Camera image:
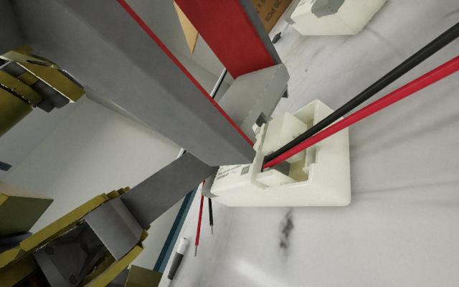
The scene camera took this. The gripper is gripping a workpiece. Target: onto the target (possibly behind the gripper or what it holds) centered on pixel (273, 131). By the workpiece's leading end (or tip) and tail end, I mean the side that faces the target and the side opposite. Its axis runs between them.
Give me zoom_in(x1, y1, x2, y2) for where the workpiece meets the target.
zoom_in(190, 60, 310, 180)
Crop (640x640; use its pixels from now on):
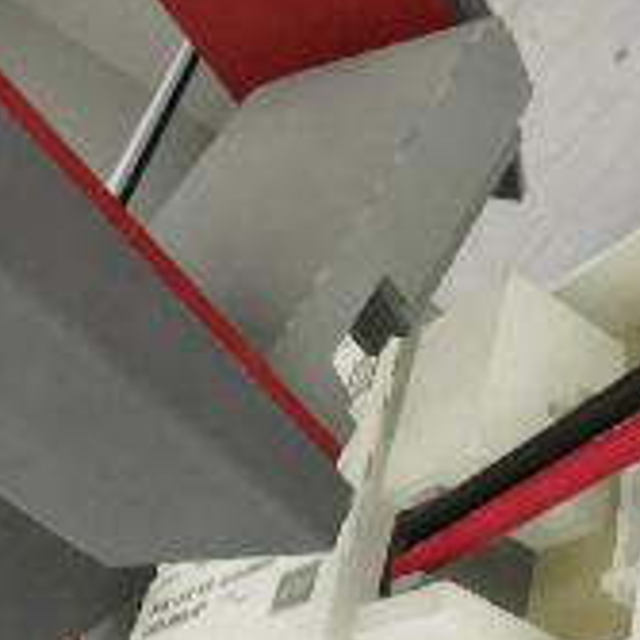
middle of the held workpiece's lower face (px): [344, 345]
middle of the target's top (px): [444, 380]
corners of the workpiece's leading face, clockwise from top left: [340, 219], [531, 197], [349, 526], [165, 487]
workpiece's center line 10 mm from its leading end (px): [289, 264]
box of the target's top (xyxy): [377, 262, 512, 497]
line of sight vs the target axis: 65°
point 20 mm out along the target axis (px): [257, 266]
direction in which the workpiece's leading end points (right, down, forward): [0.55, 0.61, 0.57]
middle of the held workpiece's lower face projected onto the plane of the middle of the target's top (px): [421, 391]

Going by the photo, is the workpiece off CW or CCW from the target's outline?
It's off 12° CW.

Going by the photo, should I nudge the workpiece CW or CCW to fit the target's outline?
Nudge it 12° CCW.

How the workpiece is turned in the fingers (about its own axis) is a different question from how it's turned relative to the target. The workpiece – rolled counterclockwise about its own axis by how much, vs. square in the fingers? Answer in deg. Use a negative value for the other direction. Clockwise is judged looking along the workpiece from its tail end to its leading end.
-12

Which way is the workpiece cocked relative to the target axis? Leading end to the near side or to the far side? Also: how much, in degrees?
far side, 19°

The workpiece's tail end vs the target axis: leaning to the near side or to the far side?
near side

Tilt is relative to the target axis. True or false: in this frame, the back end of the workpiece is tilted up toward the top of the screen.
True
